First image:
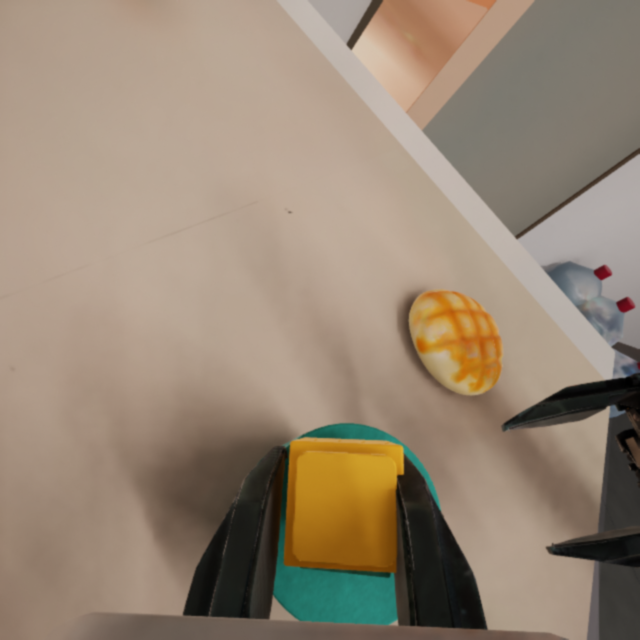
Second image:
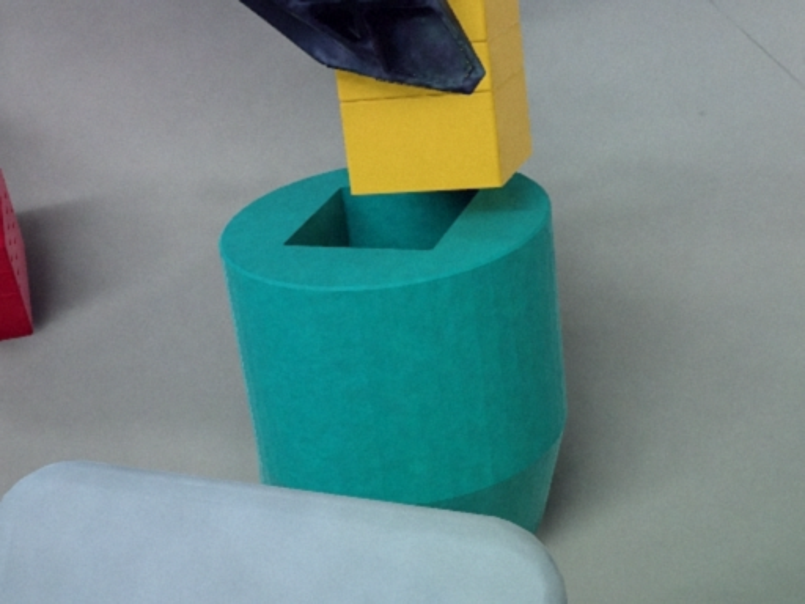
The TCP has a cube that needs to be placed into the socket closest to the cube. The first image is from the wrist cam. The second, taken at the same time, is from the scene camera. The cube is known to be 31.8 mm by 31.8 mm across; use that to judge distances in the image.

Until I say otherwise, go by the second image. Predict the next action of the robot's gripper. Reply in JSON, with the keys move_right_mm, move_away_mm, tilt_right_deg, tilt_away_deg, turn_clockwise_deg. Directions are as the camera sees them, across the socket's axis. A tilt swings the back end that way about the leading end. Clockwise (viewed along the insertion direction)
{"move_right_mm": -14.0, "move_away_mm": 0.9, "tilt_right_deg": 0, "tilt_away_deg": -8, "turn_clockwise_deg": 5}
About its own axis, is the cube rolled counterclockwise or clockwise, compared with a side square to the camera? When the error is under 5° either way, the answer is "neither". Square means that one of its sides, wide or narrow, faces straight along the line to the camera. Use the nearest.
clockwise
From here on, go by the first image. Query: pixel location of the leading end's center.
(344, 484)
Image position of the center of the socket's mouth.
(349, 522)
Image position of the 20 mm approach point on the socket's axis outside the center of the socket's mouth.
(358, 533)
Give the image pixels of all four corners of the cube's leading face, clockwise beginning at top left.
(303, 437), (388, 440), (389, 535), (298, 530)
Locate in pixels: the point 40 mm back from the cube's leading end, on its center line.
(344, 505)
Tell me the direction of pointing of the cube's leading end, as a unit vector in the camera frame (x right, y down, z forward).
[0.06, 0.25, 0.97]
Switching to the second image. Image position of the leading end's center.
(444, 173)
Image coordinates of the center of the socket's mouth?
(383, 216)
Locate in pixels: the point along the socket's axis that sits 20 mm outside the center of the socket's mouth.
(371, 127)
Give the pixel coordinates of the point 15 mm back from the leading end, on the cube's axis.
(436, 103)
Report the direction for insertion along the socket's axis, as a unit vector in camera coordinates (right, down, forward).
[0.12, 0.90, 0.42]
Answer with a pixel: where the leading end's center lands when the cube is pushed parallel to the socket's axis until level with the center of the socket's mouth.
(448, 210)
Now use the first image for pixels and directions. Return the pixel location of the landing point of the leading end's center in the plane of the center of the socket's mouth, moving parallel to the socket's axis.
(341, 482)
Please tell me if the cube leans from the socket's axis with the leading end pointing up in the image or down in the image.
up
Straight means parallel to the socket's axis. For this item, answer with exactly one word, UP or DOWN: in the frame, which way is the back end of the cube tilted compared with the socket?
DOWN
